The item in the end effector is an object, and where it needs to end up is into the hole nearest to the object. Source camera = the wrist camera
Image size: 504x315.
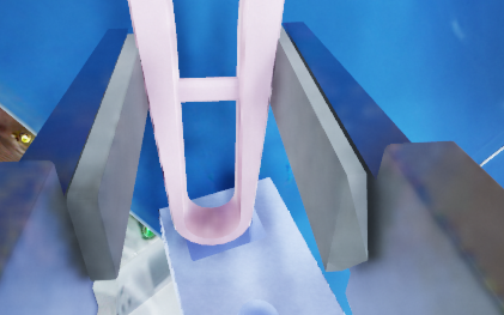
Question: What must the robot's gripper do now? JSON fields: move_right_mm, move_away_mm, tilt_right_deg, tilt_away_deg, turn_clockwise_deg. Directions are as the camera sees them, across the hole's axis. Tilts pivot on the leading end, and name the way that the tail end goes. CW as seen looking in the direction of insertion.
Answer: {"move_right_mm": 3.3, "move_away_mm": 4.0, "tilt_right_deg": 0, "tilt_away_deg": -9, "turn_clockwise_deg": -16}
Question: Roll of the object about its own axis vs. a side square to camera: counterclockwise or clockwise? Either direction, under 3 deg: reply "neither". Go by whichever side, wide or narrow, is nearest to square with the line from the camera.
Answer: neither
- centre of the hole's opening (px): (224, 231)
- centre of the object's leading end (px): (212, 230)
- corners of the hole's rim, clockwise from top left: (182, 226), (252, 204), (267, 236), (191, 261)
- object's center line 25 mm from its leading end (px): (210, 158)
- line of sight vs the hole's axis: 30 deg
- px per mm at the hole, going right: 3.5
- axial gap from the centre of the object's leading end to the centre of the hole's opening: 7.9 mm
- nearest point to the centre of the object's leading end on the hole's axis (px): (224, 216)
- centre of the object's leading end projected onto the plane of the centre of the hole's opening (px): (212, 245)
